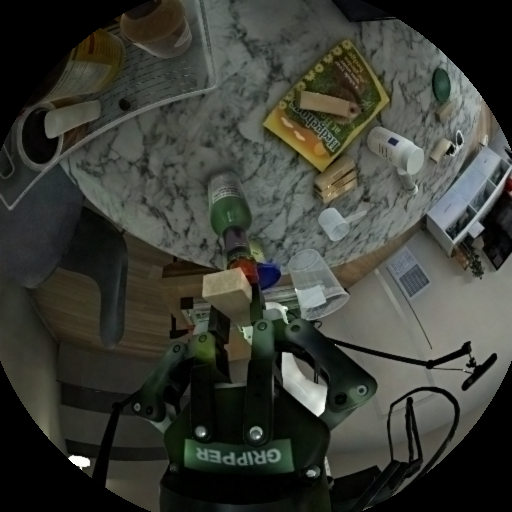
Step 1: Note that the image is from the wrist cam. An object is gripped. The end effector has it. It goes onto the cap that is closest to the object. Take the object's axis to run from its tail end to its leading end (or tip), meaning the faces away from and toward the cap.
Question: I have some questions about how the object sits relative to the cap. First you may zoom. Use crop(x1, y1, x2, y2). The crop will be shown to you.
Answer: crop(170, 230, 270, 330)
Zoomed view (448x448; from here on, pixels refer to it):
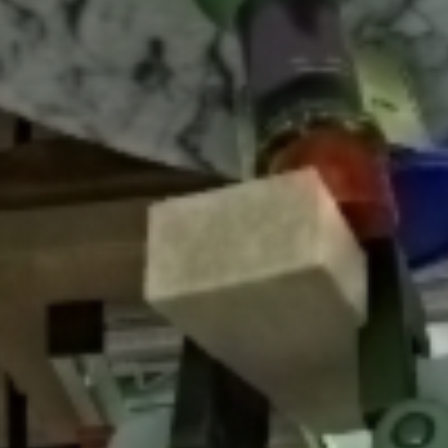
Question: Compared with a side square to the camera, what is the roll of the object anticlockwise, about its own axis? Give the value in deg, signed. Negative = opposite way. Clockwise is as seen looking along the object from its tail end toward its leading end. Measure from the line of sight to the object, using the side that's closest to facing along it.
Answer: 15
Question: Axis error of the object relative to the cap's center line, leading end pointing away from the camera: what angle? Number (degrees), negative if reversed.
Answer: -3
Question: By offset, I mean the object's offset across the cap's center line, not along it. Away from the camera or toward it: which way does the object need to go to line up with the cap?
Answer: away
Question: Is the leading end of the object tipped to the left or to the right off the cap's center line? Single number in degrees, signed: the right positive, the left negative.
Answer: 6
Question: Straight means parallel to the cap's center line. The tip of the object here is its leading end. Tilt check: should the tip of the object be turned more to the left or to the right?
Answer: left
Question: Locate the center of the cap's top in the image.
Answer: (339, 236)
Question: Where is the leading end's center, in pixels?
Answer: (310, 290)
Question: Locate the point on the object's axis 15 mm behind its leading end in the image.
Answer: (319, 370)
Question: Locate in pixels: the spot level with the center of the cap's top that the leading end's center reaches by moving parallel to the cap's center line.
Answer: (298, 231)
